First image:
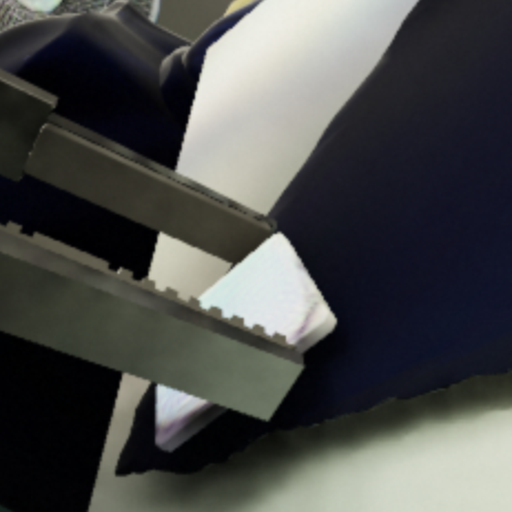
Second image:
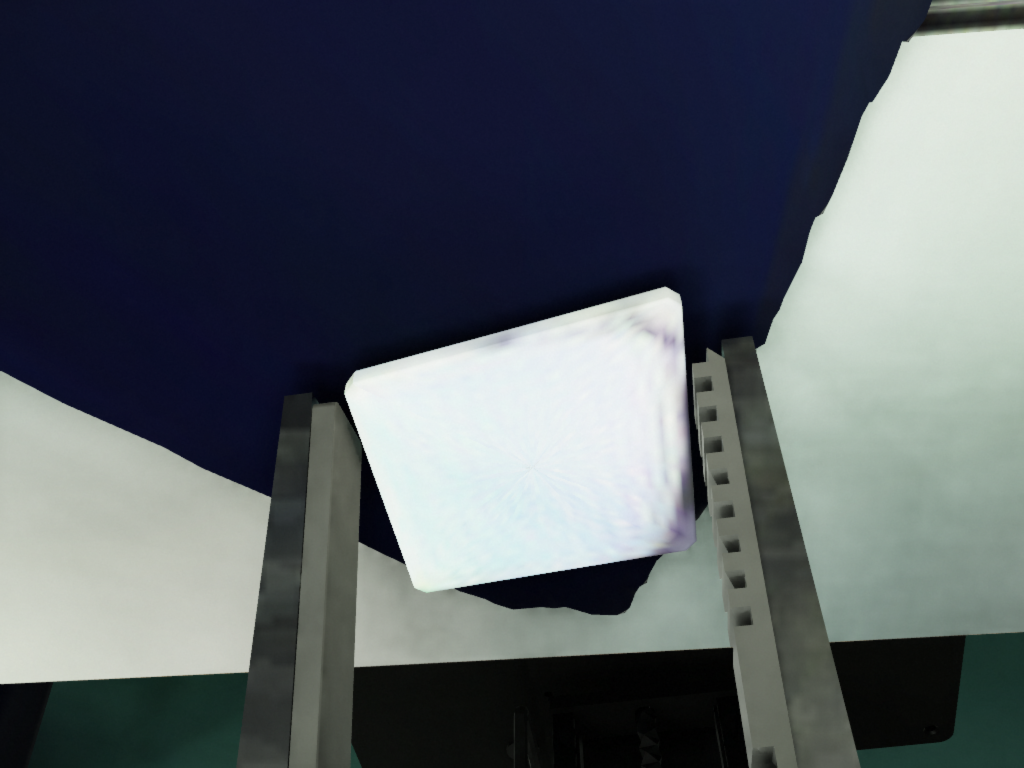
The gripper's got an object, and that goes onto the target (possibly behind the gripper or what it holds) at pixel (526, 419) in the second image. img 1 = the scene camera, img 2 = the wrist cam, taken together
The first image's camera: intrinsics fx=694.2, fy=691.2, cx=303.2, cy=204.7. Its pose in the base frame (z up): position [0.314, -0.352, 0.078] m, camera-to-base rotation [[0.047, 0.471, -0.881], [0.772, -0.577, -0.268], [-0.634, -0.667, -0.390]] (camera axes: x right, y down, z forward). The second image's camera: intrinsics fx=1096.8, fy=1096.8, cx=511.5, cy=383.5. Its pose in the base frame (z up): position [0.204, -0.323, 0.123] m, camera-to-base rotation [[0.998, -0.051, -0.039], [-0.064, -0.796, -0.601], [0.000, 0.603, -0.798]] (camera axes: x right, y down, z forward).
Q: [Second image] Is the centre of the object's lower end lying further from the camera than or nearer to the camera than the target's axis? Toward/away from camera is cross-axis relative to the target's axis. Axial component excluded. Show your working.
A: The second image: leading end at (533, 447), target at (526, 419)
The first image: leading end at (240, 333), target at (257, 333)
Let g be the gap along the axis, d the offset away from the second image's camera, and s the offset to the right in the second image
s ≈ 0.9 mm
In the second image it looks 3.5 mm out along the axis: 0.63 g + 0.78 d = 3.5
In the first image it looks 2.3 mm across the axis (down is positive): 0.86 d + 0.51 s = 2.3
Solving: g = 2.9 mm, d = 2.1 mm
So: Further
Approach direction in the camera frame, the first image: [0.63, 0.67, 0.39]
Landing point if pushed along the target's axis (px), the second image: (533, 432)
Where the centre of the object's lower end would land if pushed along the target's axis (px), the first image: (249, 341)

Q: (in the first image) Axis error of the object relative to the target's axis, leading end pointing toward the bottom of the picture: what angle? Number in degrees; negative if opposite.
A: 0
